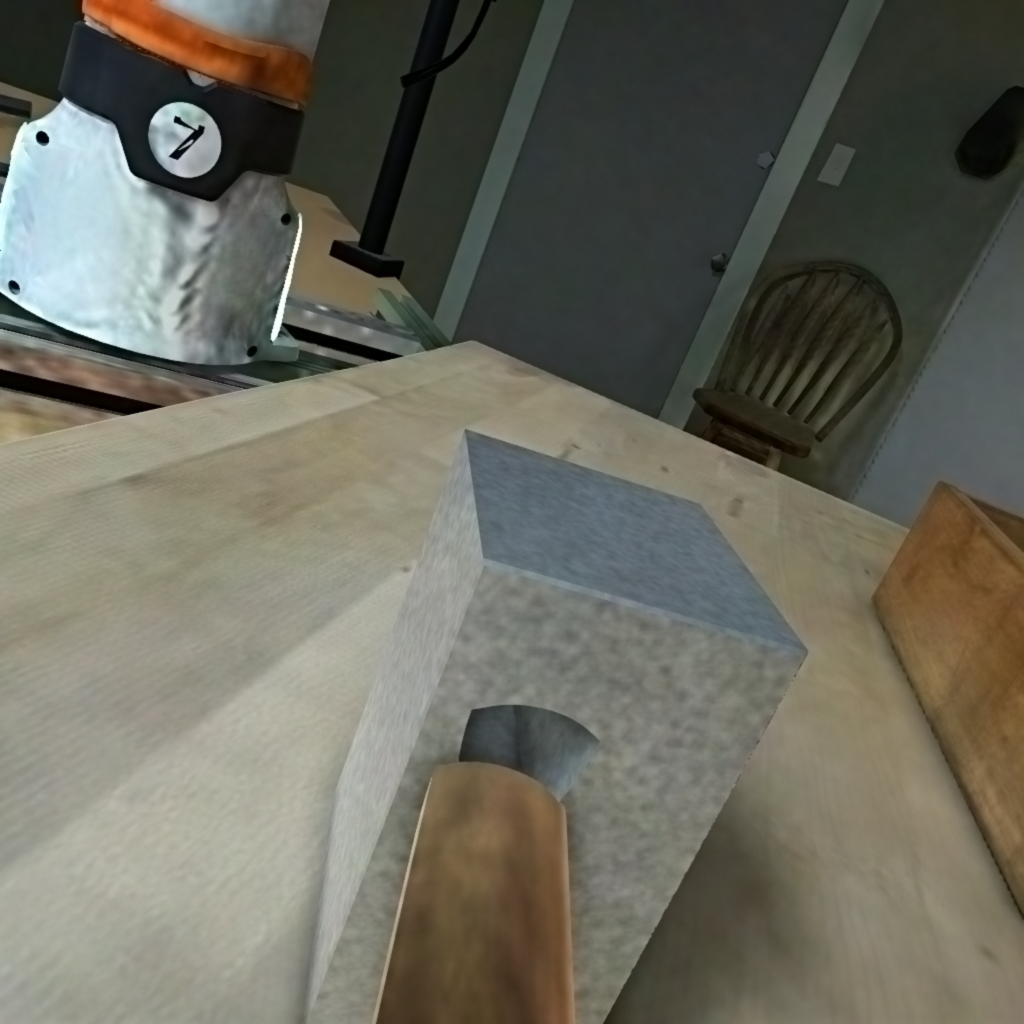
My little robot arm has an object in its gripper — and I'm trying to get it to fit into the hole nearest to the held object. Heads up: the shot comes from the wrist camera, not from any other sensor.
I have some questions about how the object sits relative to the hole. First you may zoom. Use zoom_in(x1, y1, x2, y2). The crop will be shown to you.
zoom_in(210, 584, 650, 1024)
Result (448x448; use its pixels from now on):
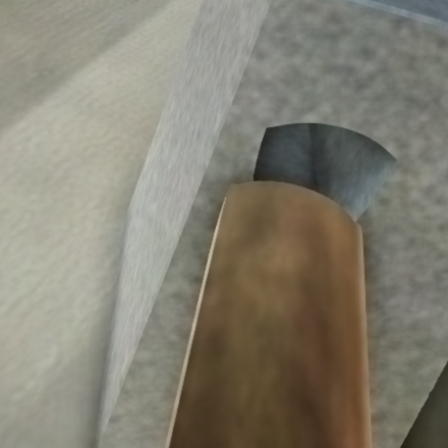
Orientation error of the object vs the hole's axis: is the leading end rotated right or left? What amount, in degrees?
Right, 8°
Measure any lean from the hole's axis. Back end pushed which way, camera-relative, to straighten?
Away from the camera.
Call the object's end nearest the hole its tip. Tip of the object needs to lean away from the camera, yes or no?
No
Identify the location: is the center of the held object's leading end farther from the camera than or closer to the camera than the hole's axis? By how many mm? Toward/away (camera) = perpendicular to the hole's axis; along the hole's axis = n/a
Closer, 3.8 mm
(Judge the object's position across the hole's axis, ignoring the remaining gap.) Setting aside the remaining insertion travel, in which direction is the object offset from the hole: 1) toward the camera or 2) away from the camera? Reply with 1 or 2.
1
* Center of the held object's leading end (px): [278, 240]
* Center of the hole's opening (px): [315, 183]
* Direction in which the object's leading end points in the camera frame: [0.05, -0.37, 0.93]
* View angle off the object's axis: 41°
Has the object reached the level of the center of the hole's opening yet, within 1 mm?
No
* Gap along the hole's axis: 11.8 mm
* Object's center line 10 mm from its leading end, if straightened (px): [286, 326]
